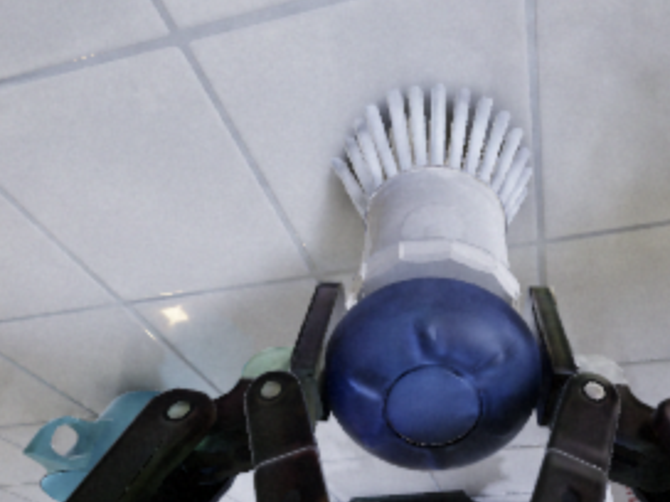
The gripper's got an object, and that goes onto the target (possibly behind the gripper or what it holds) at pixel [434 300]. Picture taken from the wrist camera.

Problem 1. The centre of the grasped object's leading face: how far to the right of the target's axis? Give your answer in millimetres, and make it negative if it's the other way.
-0.2
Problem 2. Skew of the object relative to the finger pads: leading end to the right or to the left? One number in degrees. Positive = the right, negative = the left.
0
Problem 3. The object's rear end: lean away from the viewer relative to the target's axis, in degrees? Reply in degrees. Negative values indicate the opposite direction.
-25
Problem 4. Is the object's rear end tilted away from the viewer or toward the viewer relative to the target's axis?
toward
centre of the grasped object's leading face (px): (432, 377)
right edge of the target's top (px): (517, 301)
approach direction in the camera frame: [0.01, -0.75, 0.66]
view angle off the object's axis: 33°
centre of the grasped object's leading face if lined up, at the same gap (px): (432, 376)
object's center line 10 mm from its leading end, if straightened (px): (431, 410)
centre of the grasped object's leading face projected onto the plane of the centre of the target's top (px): (433, 300)
